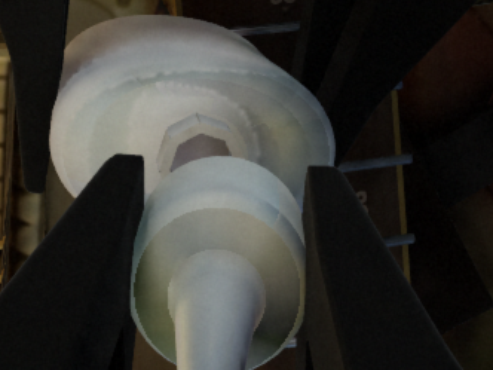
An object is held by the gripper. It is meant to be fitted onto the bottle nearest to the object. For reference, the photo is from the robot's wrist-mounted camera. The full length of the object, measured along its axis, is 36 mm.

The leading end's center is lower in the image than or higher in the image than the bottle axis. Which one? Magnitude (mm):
higher, 4.3 mm
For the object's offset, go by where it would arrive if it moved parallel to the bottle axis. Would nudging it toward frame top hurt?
Yes
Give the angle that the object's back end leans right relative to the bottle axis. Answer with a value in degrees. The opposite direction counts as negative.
-9
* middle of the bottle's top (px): [203, 166]
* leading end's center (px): [221, 241]
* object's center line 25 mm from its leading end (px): [210, 367]
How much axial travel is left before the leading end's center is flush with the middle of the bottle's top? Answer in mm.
Can't tell exactly from nearly end-on: roughly 40 to 58 mm. A look from the side would help.
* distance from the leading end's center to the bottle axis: 5.7 mm
